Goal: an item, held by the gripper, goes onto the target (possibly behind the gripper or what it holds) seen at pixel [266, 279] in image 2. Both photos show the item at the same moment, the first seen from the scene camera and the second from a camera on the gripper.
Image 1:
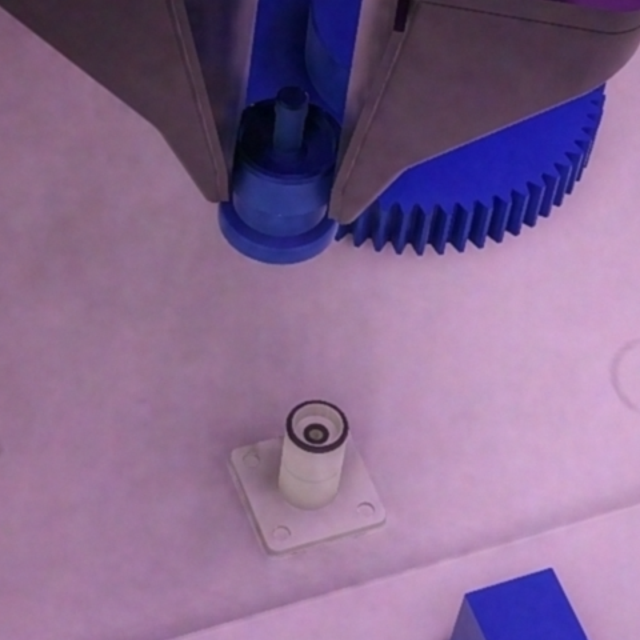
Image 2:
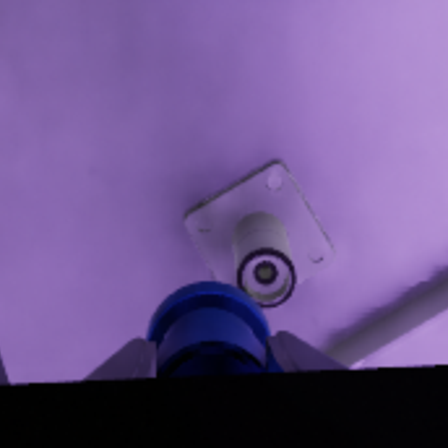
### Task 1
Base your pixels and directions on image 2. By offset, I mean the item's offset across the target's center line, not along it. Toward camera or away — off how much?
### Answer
6.9 mm toward the camera.

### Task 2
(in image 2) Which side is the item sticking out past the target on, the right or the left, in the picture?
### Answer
left

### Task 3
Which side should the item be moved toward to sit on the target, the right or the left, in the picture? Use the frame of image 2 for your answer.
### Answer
right
